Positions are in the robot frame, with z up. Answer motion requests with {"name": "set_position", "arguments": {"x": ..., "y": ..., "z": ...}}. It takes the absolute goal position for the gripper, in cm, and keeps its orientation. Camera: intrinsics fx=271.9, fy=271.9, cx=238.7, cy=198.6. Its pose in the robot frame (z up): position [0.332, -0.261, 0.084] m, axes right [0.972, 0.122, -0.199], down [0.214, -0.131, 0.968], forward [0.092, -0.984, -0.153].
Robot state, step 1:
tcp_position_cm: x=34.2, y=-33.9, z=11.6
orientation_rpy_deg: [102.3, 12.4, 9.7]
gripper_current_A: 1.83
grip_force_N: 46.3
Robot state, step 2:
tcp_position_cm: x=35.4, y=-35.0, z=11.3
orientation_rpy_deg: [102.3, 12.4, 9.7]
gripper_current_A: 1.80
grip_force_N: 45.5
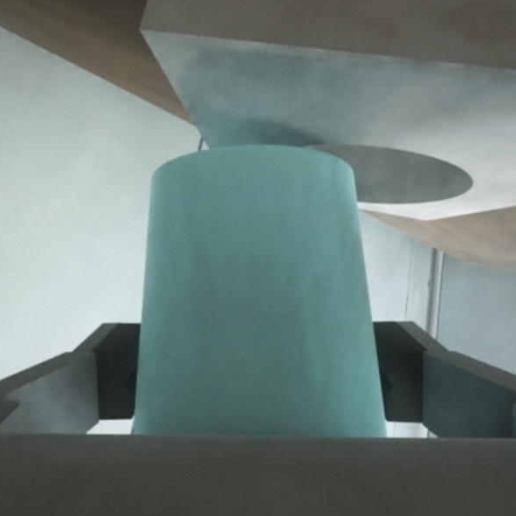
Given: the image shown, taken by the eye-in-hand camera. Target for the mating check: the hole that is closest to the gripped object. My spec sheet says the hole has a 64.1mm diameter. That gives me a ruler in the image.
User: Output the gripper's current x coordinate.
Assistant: 35.4 cm
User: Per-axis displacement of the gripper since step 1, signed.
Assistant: x=1.2, y=-1.1, z=-0.3
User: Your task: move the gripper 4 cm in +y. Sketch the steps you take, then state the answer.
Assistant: Now at x=35.4, y=-35.0, z=11.3
Move by x=0.0, y=4.0, z=0.0
x: 35.4 + 0.0 = 35.4
y: -35.0 + 4.0 = -31.0
z: 11.3 + 0.0 = 11.3
So: {"name": "set_position", "arguments": {"x": 35.4, "y": -31.0, "z": 11.3}}
